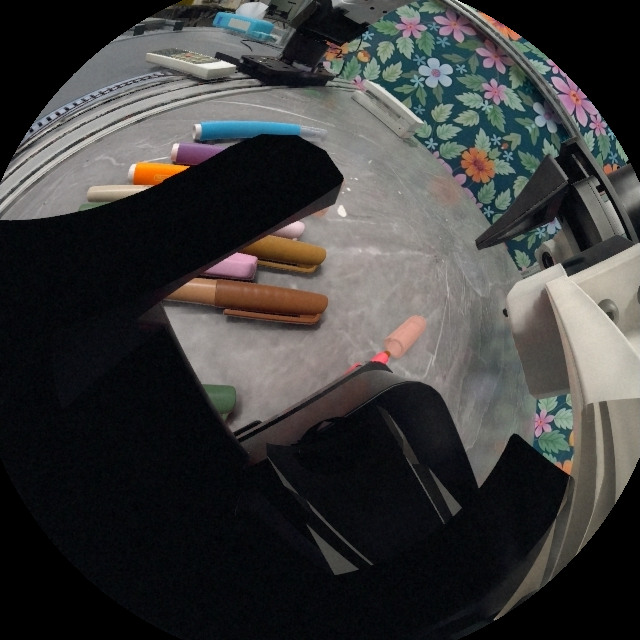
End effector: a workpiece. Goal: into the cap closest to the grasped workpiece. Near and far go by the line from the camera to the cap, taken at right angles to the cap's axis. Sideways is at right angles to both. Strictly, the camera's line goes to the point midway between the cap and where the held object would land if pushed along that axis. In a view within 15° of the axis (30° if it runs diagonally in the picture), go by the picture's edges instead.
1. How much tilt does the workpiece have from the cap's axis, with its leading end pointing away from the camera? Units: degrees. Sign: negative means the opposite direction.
4

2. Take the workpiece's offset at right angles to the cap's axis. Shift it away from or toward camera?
Toward

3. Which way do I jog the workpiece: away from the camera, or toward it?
toward

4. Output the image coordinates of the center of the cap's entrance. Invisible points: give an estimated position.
(393, 347)

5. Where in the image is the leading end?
(389, 352)

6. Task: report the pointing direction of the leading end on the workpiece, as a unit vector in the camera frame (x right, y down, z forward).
[0.68, -0.39, 0.62]

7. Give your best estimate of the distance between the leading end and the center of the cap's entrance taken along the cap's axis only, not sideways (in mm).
4

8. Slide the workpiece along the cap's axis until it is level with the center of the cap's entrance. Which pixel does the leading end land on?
(392, 348)

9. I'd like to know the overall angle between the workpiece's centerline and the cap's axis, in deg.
4
